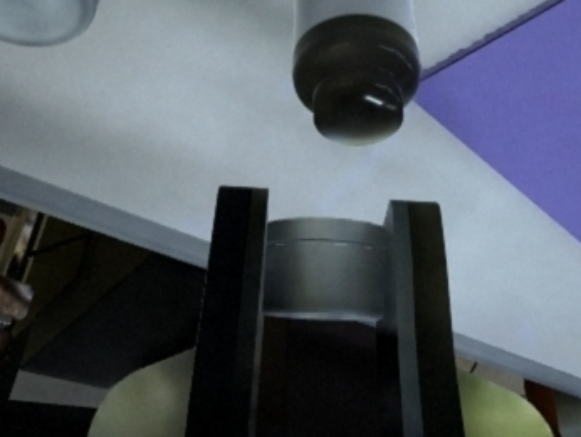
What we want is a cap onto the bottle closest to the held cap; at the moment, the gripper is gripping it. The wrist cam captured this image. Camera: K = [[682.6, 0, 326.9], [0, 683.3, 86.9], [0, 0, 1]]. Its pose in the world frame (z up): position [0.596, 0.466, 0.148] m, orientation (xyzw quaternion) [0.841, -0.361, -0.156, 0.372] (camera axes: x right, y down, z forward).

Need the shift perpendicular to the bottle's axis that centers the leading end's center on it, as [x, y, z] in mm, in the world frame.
[7.5, -0.7, 0.0]
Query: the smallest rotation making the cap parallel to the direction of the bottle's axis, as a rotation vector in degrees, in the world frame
[-12, 17, 0]
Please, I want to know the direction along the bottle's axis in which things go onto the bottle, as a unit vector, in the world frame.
[0.00, 0.00, -1.00]
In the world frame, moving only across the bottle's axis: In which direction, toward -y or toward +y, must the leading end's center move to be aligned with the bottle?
-y
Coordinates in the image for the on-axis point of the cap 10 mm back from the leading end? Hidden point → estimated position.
x=323, y=293
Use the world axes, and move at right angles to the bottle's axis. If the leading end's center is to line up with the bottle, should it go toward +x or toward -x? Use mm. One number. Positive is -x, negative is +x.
-8
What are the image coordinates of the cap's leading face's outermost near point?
x=322, y=216
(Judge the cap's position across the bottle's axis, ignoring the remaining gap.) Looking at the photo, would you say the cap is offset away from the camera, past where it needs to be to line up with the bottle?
Yes
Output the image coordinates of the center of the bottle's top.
x=358, y=118
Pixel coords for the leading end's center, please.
x=326, y=229
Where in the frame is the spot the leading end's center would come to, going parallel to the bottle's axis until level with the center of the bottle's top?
x=326, y=136
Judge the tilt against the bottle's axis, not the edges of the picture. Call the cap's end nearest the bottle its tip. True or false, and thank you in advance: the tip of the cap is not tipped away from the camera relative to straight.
True
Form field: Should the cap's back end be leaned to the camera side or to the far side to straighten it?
The back end should be leaned 20° to the camera side.
